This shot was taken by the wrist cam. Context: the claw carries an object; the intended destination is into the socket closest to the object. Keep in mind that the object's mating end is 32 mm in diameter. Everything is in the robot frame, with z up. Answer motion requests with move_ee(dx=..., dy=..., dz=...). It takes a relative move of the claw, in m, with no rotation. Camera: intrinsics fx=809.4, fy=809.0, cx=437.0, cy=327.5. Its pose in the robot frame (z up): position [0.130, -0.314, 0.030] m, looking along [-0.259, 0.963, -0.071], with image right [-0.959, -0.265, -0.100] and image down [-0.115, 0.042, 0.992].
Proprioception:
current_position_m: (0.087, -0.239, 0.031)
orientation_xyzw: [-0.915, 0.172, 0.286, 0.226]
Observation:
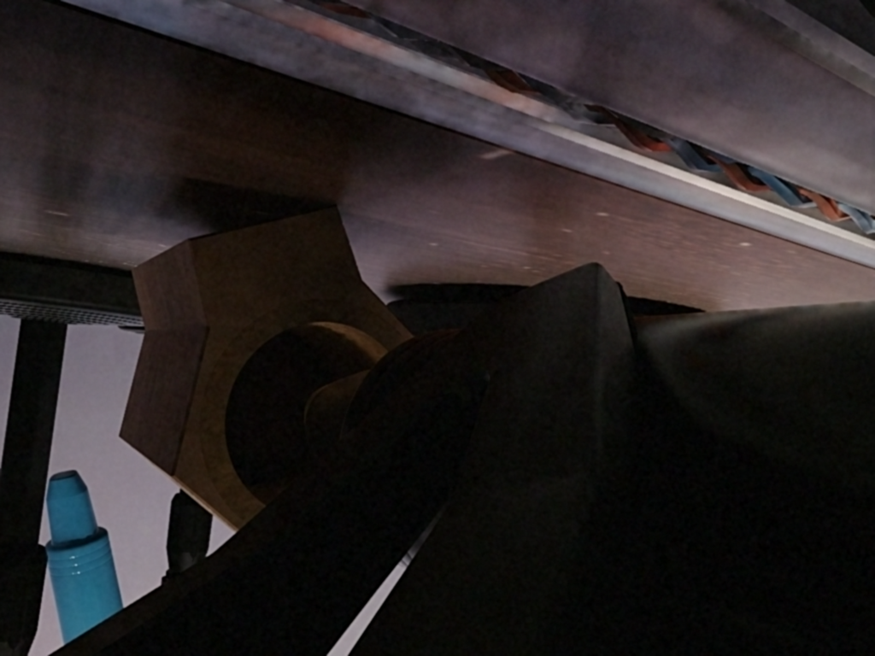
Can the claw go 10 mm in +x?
move_ee(dx=0.010, dy=0.000, dz=0.000)

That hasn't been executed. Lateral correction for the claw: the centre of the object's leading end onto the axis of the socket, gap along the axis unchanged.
move_ee(dx=0.002, dy=-0.001, dz=-0.001)
